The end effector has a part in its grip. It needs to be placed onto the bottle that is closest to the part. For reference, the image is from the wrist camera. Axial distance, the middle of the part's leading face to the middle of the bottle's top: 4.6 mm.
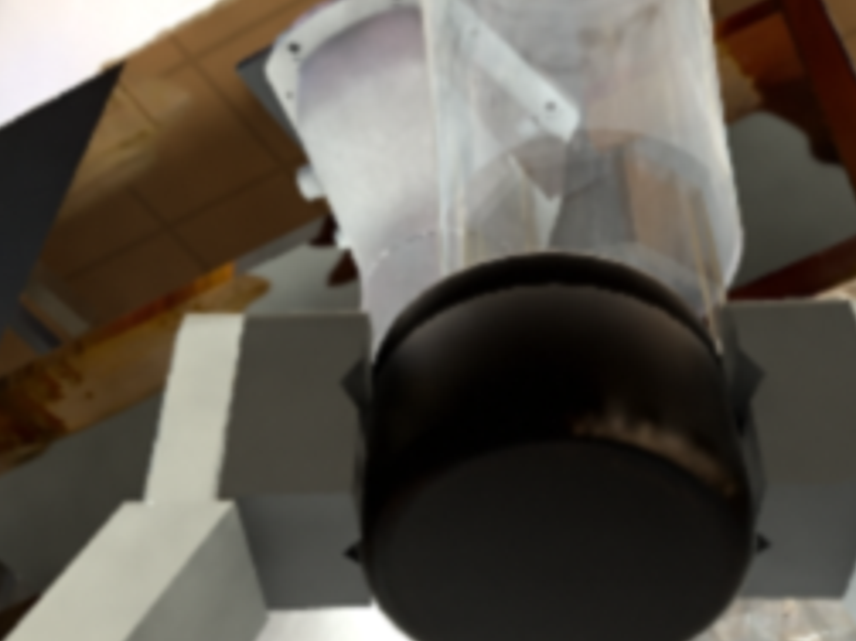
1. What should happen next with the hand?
Swing the part's tail end 3 degrees away from the viewer, pivoting on its leading end. Move the part 5.0 mm to the right. Then guide it straight on.
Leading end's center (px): (545,389)
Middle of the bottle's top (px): (599,346)
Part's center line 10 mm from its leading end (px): (552,481)
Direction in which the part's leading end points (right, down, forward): [-0.01, -0.47, 0.88]
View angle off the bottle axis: 46 degrees
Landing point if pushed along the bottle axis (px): (543,349)
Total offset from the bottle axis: 5.0 mm
